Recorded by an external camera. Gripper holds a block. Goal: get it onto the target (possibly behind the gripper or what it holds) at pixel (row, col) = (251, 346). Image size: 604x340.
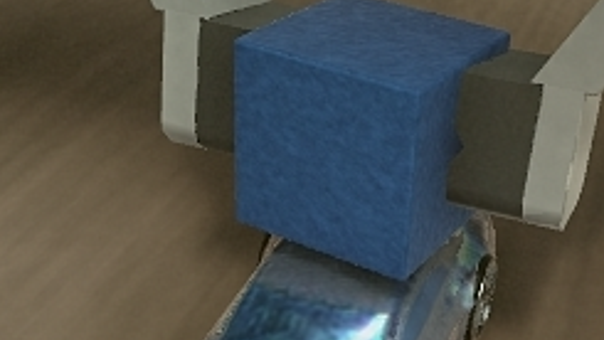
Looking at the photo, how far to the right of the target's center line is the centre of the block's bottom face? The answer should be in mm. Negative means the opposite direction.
3
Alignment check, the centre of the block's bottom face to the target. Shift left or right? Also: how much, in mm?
3 mm left
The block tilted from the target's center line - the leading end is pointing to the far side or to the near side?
Near side
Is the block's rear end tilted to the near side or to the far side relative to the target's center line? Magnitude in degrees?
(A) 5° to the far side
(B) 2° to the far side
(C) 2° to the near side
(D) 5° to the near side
A
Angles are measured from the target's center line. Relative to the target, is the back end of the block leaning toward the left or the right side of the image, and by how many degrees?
Toward the right side, 2 degrees
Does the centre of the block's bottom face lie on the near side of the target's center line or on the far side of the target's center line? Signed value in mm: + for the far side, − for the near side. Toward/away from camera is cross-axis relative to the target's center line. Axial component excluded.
6
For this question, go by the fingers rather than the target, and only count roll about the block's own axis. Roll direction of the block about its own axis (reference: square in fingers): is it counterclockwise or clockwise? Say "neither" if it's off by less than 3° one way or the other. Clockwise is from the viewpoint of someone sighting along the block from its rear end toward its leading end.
Clockwise
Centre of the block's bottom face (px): (367, 211)
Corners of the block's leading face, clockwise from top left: (233, 221), (338, 152), (490, 202), (403, 284)
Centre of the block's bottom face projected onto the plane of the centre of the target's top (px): (366, 223)
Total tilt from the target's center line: 6°
